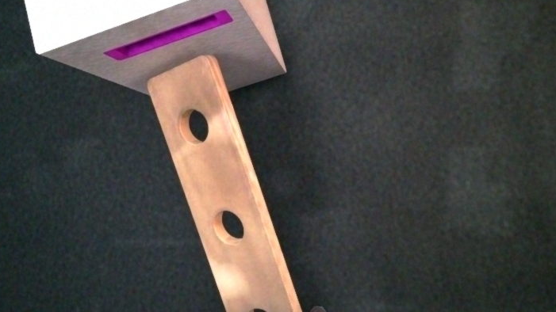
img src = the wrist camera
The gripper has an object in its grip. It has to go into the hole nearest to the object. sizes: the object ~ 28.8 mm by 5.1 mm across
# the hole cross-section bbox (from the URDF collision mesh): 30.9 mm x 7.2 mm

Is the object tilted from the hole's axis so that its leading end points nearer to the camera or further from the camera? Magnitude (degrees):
9 degrees nearer
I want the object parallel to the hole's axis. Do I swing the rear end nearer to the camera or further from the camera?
nearer
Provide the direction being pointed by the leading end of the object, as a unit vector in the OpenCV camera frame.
[-0.32, -0.95, -0.06]
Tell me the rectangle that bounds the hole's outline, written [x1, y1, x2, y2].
[114, 14, 222, 56]
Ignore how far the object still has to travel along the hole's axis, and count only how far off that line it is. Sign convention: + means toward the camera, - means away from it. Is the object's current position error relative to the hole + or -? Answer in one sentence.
The error is -.
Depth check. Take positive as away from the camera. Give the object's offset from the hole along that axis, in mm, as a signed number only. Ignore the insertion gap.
+20.1
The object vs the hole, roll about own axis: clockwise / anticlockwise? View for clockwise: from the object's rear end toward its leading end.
anticlockwise
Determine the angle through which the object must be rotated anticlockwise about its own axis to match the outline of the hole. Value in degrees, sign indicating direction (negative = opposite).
-21
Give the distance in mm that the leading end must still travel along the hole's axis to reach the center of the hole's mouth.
2.3 mm
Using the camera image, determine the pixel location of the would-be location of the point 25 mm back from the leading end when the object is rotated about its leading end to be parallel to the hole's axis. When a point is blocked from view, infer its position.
(196, 137)
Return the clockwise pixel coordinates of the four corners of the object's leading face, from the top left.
(145, 80), (204, 52), (213, 52), (155, 79)
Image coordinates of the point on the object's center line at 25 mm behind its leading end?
(202, 136)
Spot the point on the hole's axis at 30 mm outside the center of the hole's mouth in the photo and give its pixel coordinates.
(194, 134)
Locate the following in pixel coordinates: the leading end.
(178, 67)
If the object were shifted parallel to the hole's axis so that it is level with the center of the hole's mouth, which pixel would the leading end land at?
(176, 60)
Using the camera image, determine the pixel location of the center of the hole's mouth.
(169, 36)
